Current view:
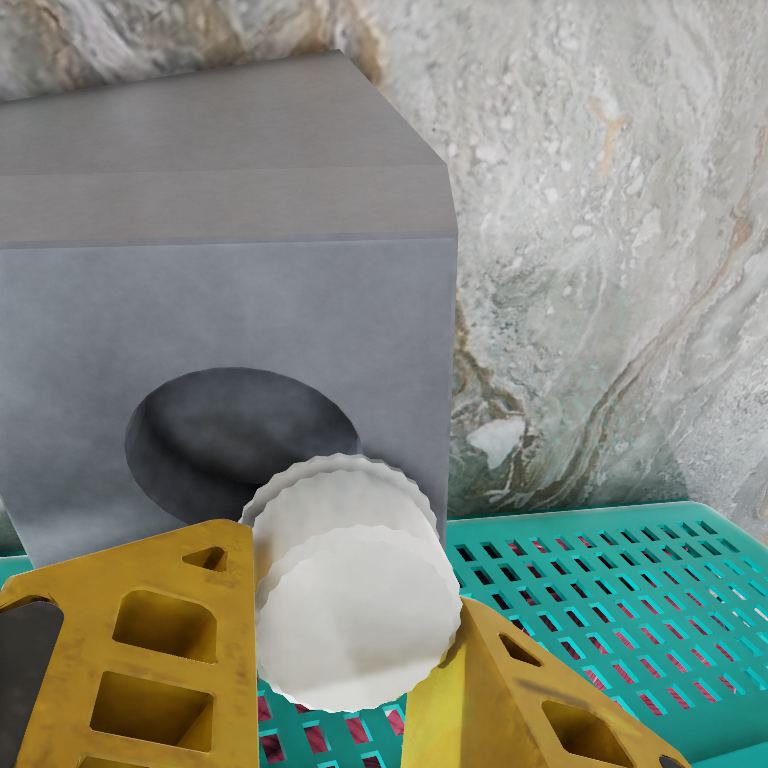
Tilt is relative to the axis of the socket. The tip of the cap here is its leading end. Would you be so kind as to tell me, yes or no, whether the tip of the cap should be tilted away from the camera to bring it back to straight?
No
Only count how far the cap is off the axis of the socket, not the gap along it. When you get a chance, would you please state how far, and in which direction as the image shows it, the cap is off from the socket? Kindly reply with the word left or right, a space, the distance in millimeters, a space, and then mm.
right 15.5 mm
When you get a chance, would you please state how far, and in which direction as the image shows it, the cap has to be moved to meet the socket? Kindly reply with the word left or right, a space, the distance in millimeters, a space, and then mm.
left 15.5 mm
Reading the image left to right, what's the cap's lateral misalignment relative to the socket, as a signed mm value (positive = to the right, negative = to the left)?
+15.5 mm
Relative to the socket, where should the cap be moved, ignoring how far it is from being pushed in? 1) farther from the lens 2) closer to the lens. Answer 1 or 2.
2
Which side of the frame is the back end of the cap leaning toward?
Right
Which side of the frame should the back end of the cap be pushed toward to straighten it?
Left
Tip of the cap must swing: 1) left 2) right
2
